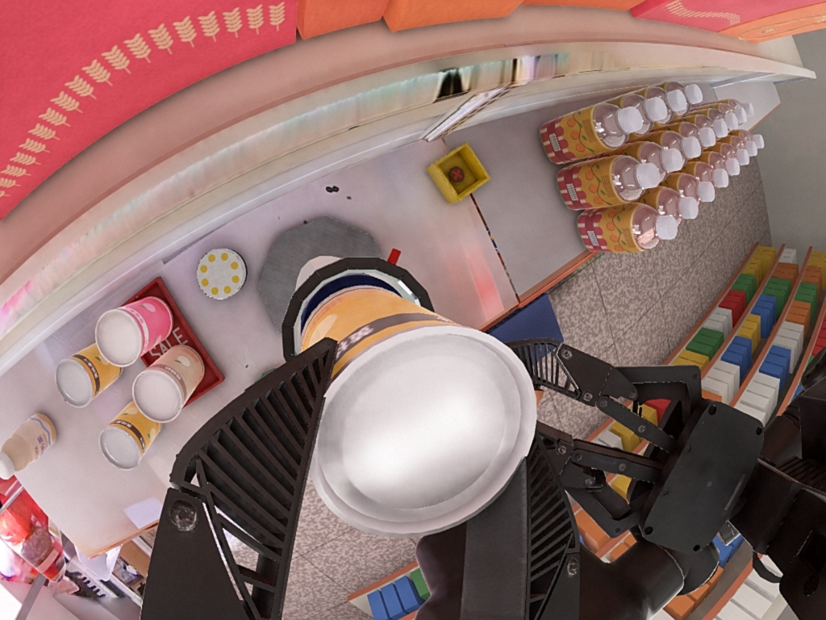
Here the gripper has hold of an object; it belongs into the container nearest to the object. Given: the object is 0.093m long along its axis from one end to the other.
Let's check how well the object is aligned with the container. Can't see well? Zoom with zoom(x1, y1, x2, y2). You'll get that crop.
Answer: zoom(180, 180, 490, 490)
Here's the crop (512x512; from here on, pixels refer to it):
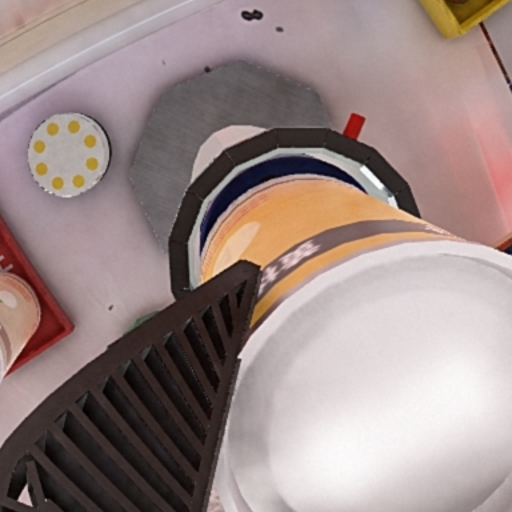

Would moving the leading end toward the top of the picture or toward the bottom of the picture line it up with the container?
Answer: up

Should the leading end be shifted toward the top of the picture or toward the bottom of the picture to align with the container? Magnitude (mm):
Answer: 4.7 mm up

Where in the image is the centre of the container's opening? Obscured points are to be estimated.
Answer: (302, 260)

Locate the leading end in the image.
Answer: (304, 279)

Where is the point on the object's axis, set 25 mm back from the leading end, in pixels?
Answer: (322, 305)

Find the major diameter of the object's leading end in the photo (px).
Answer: 208

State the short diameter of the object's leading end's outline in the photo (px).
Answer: 197

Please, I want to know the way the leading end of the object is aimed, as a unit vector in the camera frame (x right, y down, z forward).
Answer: [-0.31, -0.16, 0.94]

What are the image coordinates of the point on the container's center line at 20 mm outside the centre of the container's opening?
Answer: (315, 278)

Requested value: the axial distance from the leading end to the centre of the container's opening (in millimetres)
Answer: 3.5

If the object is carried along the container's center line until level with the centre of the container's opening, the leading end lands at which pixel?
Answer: (302, 276)

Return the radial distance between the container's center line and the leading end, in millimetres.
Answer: 4.7
